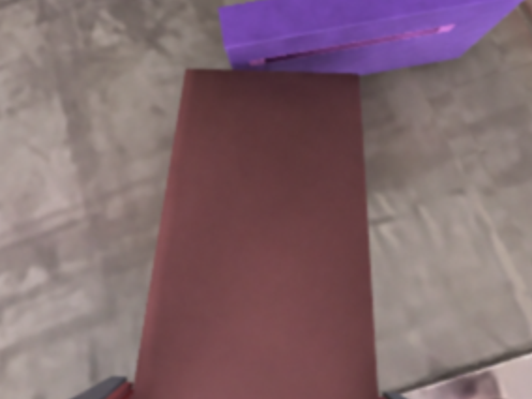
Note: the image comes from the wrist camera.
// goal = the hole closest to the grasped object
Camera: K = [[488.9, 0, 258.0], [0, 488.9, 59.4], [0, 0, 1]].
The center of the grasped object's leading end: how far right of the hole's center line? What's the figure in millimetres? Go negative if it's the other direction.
-33.1
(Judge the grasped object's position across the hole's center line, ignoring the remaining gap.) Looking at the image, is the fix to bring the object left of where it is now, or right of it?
The fix is to bring it right.
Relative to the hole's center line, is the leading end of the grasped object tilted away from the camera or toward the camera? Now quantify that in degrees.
Away, 16.7°
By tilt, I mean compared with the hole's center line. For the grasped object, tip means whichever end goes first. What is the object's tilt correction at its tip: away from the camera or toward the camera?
The tip needs 16.7° toward the camera.
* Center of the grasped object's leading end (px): (272, 70)
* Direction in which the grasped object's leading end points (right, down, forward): [0.06, -0.84, 0.53]
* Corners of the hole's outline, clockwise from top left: (264, 58), (441, 27), (436, 32), (264, 63)
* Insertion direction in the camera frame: [-0.17, -0.94, 0.30]
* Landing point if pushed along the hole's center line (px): (269, 54)
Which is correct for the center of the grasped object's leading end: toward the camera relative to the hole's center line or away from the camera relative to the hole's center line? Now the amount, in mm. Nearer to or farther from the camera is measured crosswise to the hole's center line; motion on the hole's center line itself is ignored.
Unclear from this view: somewhere between 15.0 mm toward and 3.0 mm toward. I'd look again from closer, or from another side.
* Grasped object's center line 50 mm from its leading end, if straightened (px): (296, 201)
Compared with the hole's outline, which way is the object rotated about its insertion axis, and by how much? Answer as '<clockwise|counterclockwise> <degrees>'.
clockwise 2.7
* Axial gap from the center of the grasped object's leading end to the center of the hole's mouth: 6.7 mm
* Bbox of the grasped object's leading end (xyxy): [187, 65, 358, 75]
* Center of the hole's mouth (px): (351, 45)
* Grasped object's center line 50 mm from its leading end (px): (265, 197)
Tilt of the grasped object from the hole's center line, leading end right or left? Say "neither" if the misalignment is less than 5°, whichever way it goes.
Right
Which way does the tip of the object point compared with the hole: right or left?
Right
